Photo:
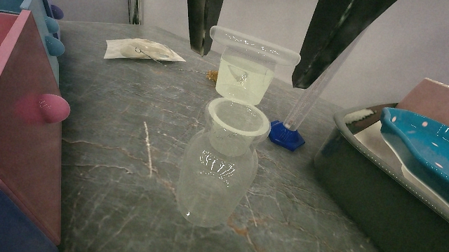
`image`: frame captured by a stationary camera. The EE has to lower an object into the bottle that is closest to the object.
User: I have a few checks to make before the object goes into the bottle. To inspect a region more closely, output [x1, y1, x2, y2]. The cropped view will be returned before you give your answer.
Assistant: [140, 0, 310, 170]
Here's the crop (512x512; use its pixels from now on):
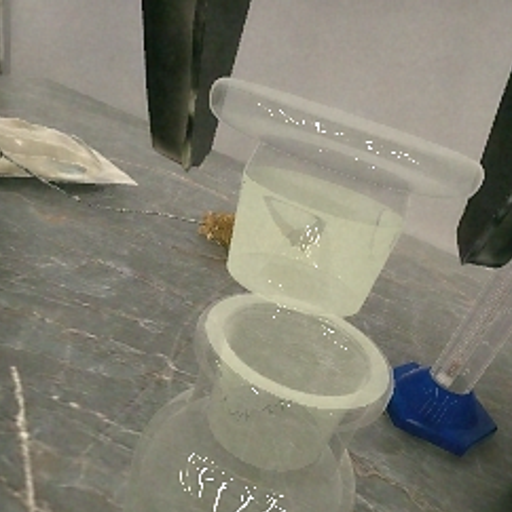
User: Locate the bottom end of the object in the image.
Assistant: (294, 282)
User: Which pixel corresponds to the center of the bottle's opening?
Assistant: (299, 344)
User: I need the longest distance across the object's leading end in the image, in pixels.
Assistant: 142 px
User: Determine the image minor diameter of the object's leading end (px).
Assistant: 49 px
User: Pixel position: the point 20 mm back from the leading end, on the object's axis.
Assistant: (340, 151)
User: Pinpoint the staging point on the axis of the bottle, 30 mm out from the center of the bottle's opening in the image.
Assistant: (375, 159)
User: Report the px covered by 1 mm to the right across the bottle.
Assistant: 6.0
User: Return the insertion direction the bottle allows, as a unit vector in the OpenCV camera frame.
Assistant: [-0.27, 0.76, 0.58]
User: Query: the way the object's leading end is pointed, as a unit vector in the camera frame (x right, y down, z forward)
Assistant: [-0.27, 0.81, 0.52]
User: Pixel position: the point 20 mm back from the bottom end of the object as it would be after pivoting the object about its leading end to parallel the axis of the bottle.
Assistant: (342, 153)
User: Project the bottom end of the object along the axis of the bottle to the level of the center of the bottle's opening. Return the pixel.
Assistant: (277, 328)
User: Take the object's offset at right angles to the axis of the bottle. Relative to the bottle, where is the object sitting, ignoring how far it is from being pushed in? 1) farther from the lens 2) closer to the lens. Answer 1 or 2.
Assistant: 1
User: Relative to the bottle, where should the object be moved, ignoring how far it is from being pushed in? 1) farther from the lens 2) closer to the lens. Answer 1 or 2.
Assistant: 2
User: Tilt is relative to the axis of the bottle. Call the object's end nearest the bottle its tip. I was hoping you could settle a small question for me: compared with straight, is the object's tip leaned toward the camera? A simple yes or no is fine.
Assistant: Yes
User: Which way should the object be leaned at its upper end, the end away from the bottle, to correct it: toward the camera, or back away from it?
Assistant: Toward the camera
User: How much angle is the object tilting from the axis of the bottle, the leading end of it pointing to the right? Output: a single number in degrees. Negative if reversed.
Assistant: 1
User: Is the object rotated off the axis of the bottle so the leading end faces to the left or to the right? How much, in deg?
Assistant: right, 1°
